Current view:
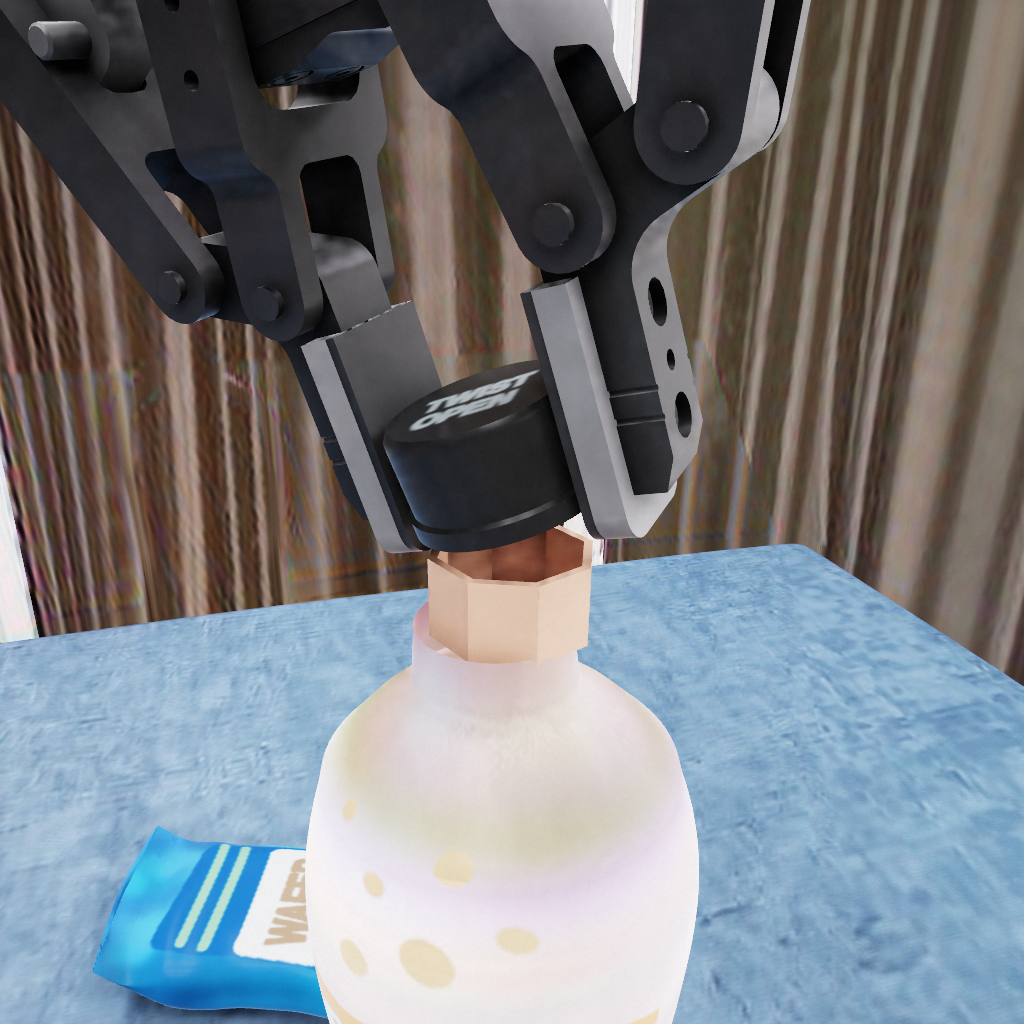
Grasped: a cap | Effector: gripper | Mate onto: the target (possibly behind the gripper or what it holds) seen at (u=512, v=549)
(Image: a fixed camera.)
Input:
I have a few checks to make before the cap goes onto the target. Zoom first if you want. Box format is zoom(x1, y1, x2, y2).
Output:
zoom(300, 380, 620, 700)
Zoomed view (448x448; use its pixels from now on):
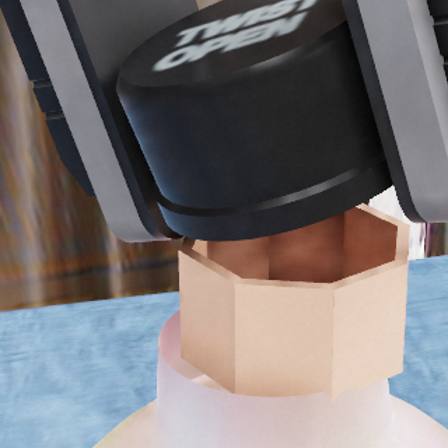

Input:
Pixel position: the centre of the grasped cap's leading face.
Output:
[300, 164]

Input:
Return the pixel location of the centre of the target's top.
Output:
[297, 236]

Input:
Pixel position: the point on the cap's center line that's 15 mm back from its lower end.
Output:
[255, 42]

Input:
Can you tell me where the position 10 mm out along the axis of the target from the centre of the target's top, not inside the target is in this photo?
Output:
[298, 155]

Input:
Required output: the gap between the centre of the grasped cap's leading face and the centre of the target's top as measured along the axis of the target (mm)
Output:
8.7 mm

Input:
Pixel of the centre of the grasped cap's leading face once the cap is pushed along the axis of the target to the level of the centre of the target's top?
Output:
[299, 234]

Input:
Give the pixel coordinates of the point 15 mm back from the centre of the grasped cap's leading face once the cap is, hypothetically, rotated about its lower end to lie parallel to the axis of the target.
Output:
[302, 34]

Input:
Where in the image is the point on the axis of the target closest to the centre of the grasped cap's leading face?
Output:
[298, 165]

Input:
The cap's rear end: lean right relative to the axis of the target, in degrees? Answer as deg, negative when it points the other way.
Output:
-19

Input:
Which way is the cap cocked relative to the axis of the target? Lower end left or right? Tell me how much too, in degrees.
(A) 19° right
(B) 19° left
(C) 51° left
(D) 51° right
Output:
A

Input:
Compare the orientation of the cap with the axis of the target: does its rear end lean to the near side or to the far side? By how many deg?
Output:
Near side, 2°
